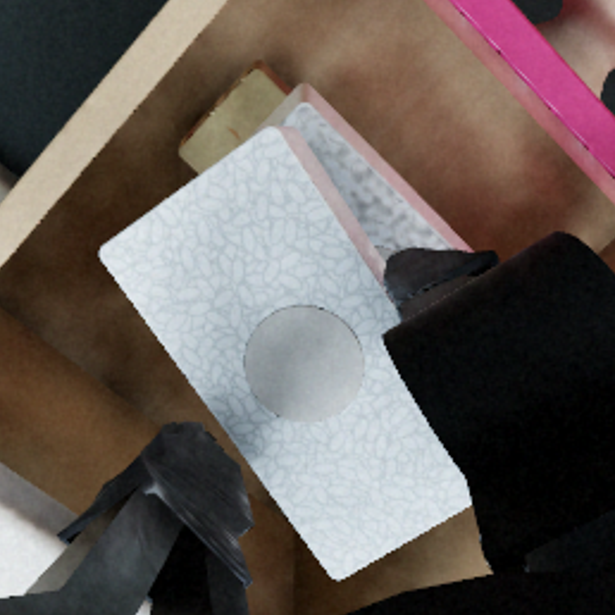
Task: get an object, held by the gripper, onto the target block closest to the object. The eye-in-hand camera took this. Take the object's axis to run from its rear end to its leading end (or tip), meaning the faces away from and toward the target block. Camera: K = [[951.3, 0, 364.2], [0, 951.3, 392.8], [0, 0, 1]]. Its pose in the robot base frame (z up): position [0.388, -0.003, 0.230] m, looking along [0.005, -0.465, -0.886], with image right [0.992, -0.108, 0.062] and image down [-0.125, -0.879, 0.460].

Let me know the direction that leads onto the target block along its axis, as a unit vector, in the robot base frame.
[0.00, 0.00, -1.00]
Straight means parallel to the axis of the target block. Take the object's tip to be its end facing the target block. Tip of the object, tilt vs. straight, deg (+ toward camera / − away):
-13.1°
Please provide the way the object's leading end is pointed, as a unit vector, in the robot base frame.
[0.12, -0.23, -0.97]
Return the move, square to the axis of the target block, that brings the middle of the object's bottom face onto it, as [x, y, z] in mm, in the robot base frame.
[10.4, 3.6, 0.0]
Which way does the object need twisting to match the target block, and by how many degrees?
Counterclockwise, 10.8°
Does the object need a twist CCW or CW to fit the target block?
It needs a 10.8° twist CCW.
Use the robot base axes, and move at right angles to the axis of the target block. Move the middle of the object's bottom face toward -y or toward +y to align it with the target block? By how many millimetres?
3.6 mm +y
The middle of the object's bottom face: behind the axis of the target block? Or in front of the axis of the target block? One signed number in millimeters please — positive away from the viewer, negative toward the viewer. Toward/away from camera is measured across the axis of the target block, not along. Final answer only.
3.7
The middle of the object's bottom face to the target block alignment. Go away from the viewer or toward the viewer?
Toward
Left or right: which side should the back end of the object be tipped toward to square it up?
Right
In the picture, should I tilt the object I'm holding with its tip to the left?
Yes
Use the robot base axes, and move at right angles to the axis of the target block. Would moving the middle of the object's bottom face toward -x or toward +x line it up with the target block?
+x
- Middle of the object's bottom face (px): [320, 341]
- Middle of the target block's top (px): [370, 298]
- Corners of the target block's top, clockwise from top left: [304, 96], [557, 351], [425, 463], [167, 240]
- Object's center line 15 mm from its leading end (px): [309, 359]
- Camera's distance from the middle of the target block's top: 18.5 cm
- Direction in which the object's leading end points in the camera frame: [0.08, -0.26, 0.96]
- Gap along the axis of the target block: 9.3 mm
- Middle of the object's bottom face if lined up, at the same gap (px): [374, 317]
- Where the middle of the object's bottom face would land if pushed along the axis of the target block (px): [319, 322]
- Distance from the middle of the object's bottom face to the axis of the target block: 11.0 mm
